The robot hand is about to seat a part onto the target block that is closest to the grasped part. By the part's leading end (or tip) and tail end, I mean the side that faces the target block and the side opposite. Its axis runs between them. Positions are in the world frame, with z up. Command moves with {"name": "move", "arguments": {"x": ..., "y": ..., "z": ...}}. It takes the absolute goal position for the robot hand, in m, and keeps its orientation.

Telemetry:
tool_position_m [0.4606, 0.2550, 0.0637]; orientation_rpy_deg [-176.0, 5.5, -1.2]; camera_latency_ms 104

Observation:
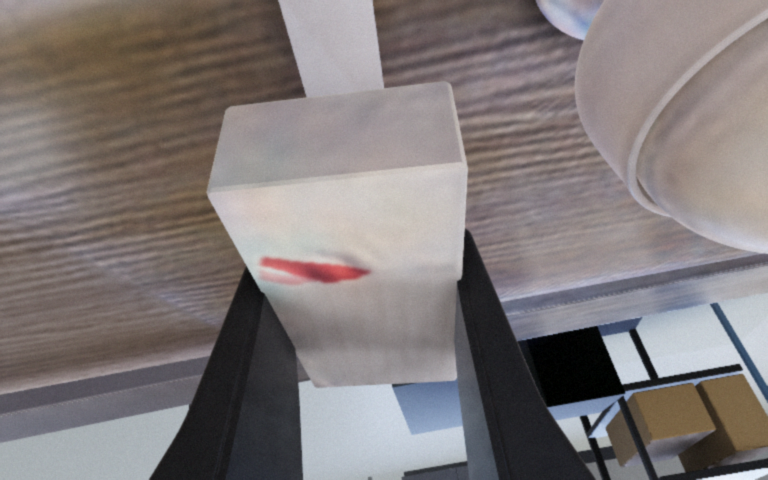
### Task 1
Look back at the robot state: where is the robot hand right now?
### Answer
[0.4606, 0.2550, 0.0637]

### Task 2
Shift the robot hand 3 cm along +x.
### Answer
{"name": "move", "arguments": {"x": 0.4906, "y": 0.2550, "z": 0.0637}}

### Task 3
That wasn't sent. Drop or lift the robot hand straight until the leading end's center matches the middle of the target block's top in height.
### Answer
{"name": "move", "arguments": {"x": 0.4606, "y": 0.2550, "z": 0.0357}}
